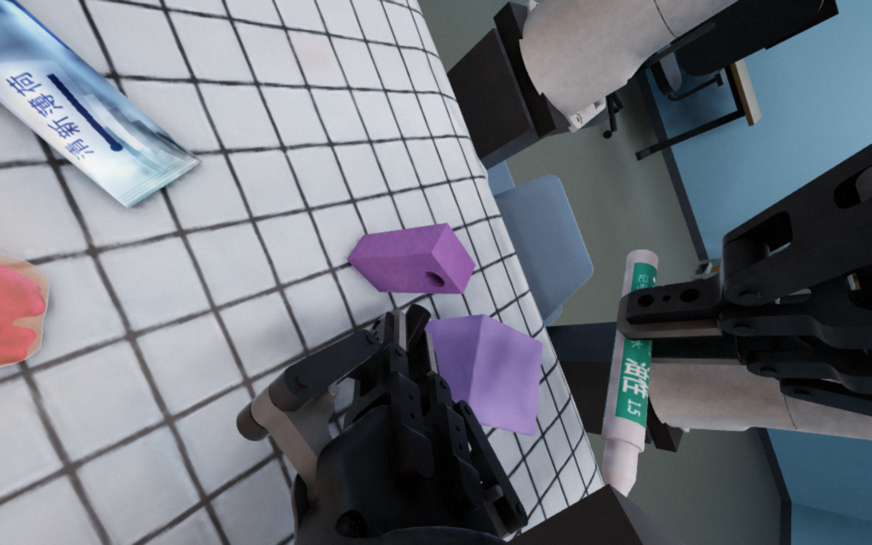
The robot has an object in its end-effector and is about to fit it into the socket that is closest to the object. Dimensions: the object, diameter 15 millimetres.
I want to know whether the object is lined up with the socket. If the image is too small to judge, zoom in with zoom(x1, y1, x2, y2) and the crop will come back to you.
zoom(370, 260, 470, 360)
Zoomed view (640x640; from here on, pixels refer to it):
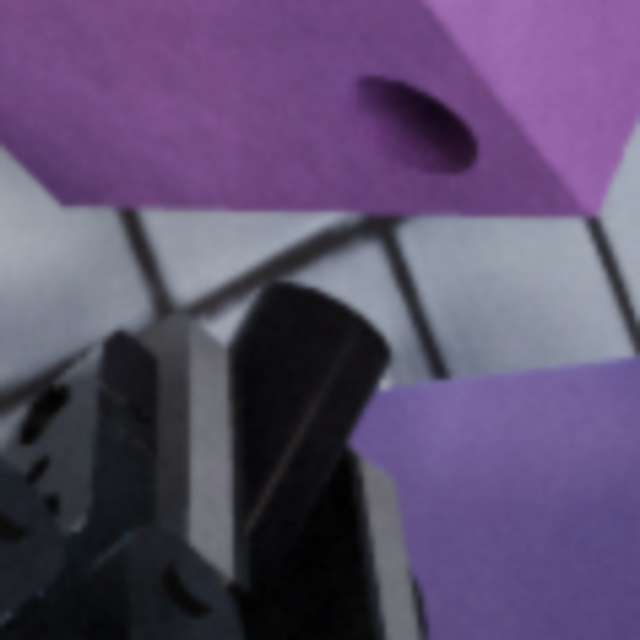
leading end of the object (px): (323, 324)
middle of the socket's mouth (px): (404, 126)
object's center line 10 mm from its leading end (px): (278, 410)
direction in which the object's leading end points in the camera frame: [0.41, -0.77, 0.49]
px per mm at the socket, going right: 9.9
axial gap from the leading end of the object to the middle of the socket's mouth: 21 mm
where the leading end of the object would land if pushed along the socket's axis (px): (409, 152)
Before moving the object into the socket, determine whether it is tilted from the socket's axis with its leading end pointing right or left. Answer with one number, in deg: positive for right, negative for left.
1
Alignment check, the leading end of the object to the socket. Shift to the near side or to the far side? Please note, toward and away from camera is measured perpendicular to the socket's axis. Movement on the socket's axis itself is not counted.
near side
